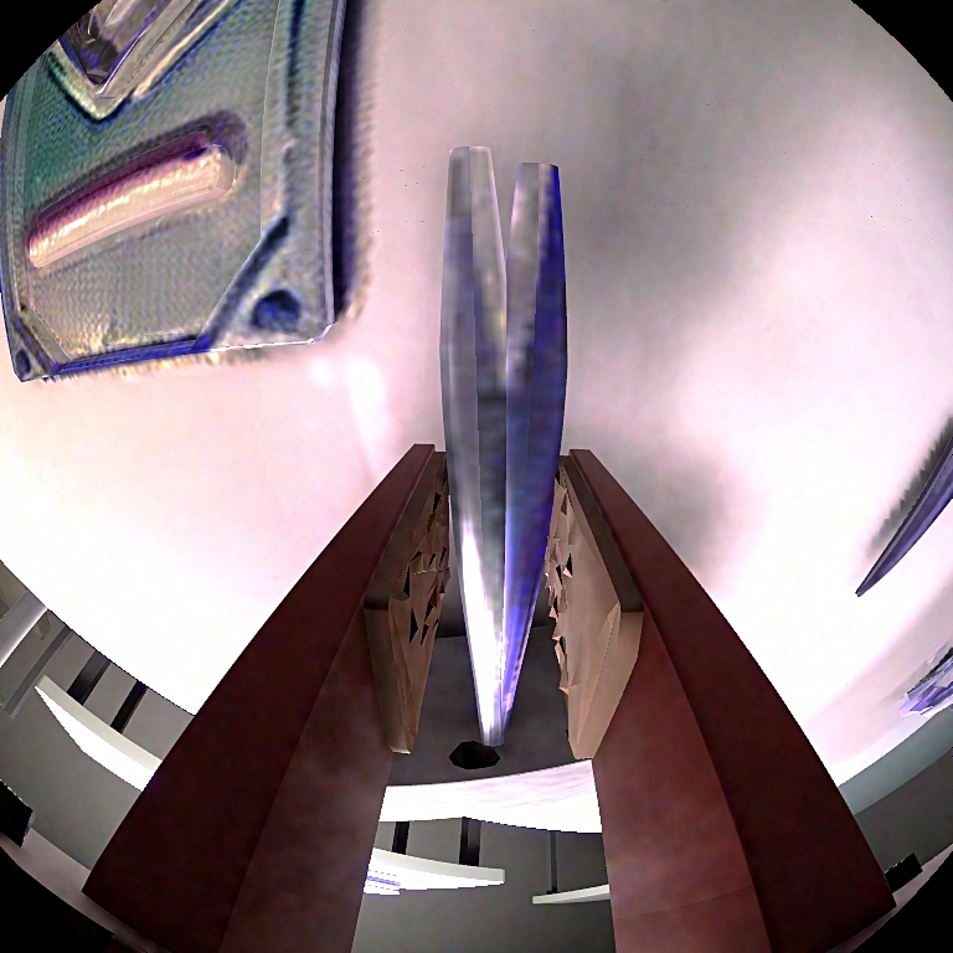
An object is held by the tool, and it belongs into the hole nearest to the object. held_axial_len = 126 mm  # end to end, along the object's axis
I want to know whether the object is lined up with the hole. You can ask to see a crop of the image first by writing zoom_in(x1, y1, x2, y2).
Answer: zoom_in(380, 650, 550, 820)
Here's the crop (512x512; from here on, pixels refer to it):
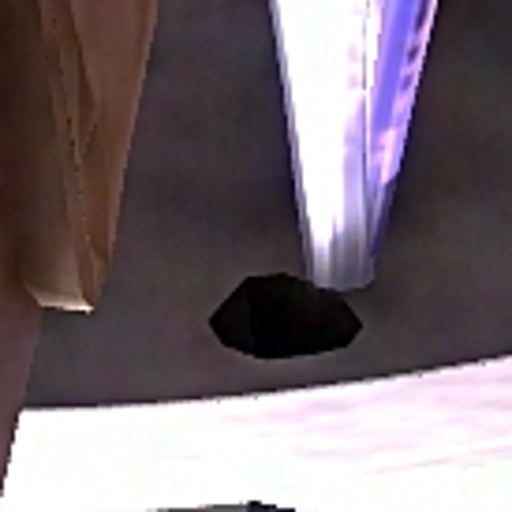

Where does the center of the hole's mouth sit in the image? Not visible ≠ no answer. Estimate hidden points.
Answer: [283, 315]

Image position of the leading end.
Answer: [341, 276]

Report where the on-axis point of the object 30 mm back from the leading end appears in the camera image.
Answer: [348, 78]

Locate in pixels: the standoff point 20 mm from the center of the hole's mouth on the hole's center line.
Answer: [279, 214]

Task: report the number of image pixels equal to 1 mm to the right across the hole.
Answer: 11.5

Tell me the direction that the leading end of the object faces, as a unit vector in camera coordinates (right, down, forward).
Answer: [0.01, 0.91, 0.41]

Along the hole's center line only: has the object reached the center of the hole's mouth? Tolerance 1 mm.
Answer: Yes

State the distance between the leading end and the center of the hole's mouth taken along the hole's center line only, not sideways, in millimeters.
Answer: 0 mm

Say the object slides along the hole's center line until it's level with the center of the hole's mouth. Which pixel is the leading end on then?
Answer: [341, 277]

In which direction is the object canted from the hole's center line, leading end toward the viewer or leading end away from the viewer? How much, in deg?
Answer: Toward, 4 degrees

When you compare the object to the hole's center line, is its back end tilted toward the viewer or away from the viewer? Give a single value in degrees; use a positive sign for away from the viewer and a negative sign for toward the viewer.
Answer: 4

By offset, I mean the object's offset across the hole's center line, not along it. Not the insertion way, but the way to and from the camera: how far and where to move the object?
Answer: 4 mm closer to the camera

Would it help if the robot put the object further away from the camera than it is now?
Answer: No

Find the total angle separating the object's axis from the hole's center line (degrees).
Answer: 4 degrees
